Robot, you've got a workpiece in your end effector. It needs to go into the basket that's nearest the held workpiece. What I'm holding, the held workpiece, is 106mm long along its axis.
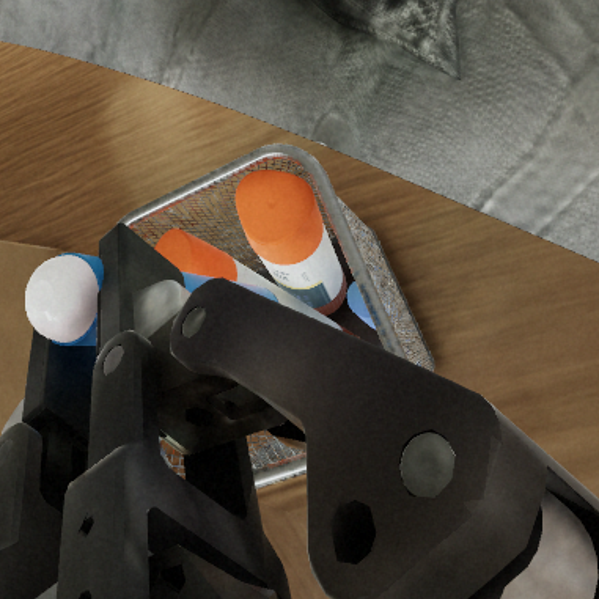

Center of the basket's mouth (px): [235, 313]
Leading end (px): [256, 314]
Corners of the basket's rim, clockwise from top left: [104, 236], [296, 141], [418, 420], [169, 498]
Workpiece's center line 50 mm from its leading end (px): [177, 307]
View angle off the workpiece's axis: 24 degrees
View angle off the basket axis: 26 degrees
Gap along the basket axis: 20.4 mm
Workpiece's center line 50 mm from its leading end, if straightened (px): [176, 309]
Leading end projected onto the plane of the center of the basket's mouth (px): [282, 316]
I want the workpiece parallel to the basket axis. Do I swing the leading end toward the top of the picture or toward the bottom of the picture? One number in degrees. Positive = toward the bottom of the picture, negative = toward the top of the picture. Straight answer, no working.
-1
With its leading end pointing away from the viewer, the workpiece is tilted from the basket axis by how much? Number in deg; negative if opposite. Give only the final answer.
0
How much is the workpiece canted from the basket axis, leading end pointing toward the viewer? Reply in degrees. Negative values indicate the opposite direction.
0
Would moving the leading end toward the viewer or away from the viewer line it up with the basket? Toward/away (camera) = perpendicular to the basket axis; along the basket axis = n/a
Away
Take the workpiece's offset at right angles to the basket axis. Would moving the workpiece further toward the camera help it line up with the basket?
No
